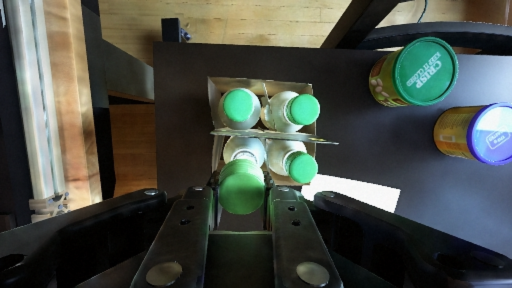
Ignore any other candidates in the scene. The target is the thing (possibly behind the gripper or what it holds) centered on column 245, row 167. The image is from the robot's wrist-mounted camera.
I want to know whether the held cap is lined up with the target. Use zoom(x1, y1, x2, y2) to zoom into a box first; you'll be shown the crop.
zoom(200, 130, 300, 230)
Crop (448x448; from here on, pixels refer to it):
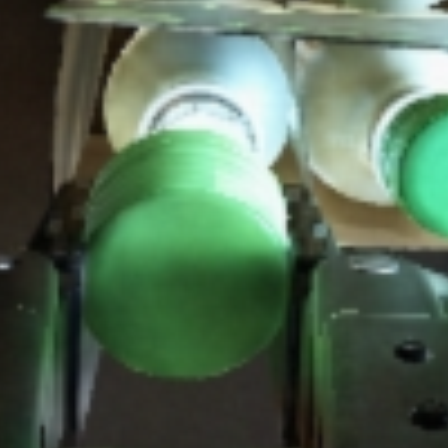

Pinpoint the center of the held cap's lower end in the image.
(186, 219)

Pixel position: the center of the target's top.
(202, 166)

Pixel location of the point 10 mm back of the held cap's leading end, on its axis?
(185, 257)

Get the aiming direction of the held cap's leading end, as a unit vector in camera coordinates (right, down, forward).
[-0.05, -0.31, 0.95]

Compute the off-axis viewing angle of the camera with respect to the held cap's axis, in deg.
27

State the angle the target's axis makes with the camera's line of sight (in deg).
13

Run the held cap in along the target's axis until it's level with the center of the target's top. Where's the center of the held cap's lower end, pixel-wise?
(186, 141)

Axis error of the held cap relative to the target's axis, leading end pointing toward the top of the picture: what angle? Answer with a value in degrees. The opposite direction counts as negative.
12

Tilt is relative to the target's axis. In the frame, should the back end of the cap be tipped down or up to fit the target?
up

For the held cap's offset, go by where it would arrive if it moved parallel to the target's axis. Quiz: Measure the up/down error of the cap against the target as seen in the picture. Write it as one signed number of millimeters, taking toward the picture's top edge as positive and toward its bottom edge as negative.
+4.9 mm

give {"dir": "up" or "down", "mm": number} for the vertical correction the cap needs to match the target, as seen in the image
{"dir": "down", "mm": 4.9}
